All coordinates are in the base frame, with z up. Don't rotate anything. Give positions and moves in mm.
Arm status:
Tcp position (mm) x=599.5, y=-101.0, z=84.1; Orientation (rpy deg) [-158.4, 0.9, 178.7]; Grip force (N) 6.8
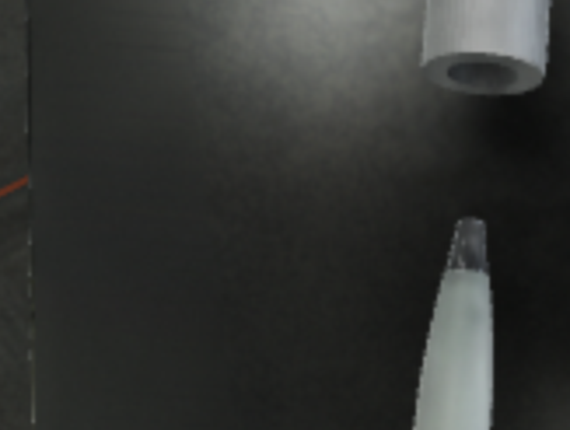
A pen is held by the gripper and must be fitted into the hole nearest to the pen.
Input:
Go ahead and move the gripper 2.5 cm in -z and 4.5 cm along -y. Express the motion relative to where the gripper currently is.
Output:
x=0.0, y=-45.0, z=-25.0
